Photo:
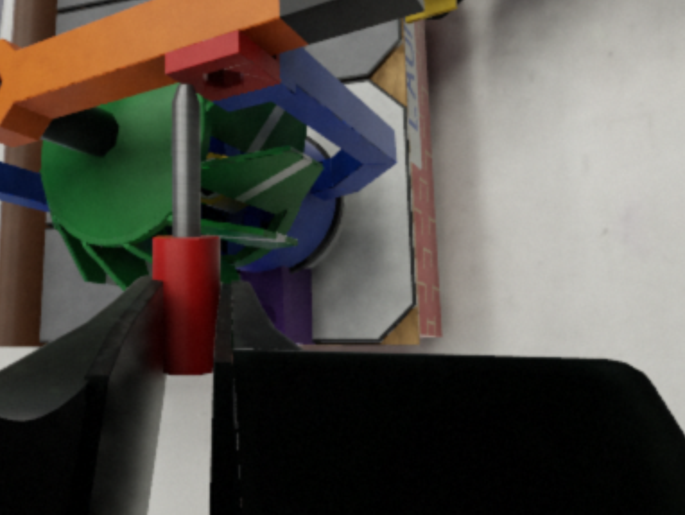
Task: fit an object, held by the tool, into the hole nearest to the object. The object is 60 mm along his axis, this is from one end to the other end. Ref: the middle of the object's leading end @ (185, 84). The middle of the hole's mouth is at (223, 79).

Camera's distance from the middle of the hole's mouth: 15.0 cm
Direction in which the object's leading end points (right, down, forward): [-0.01, -1.00, -0.04]
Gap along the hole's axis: 2 mm
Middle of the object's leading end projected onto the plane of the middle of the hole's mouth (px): (185, 77)
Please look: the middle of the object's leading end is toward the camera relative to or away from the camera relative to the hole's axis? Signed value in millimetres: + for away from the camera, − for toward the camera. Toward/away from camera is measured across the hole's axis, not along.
-1
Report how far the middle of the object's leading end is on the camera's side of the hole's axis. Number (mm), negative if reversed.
1
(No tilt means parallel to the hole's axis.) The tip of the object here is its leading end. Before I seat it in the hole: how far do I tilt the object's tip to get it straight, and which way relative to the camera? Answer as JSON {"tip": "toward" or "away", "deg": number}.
{"tip": "away", "deg": 13}
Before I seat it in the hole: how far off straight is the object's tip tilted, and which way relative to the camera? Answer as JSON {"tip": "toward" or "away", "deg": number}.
{"tip": "toward", "deg": 13}
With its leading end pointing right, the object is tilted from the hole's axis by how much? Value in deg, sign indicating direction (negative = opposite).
1
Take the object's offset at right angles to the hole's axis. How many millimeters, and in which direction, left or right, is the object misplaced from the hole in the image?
8 mm, left
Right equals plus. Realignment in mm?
8 mm
